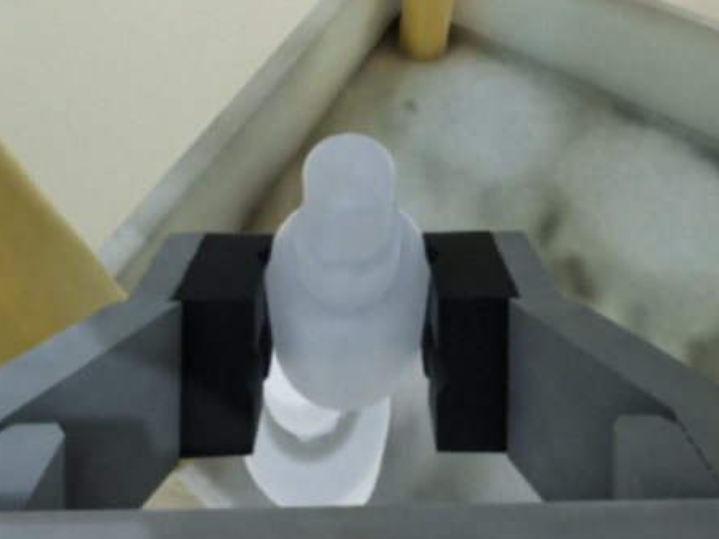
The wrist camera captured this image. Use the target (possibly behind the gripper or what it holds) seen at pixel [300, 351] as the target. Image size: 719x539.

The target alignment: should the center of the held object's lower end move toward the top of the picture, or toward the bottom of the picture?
up
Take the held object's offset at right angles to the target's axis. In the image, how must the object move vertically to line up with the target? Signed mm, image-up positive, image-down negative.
+2.7 mm
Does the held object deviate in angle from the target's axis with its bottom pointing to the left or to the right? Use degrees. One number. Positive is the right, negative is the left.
0
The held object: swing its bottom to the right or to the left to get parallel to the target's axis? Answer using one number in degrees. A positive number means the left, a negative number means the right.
0
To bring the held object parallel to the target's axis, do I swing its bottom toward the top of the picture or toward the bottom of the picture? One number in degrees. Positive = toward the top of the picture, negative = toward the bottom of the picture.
11
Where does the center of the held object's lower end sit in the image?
[347, 318]
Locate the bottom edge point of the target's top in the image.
[295, 408]
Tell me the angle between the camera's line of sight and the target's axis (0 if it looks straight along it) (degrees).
13 degrees
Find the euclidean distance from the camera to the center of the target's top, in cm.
13.1 cm
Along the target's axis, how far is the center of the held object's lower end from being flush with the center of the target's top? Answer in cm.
Can't tell exactly when looking along the axis: probably 2.80 to 4.20 cm. A side view would settle it.
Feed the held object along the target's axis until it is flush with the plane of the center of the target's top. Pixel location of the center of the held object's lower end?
[350, 369]
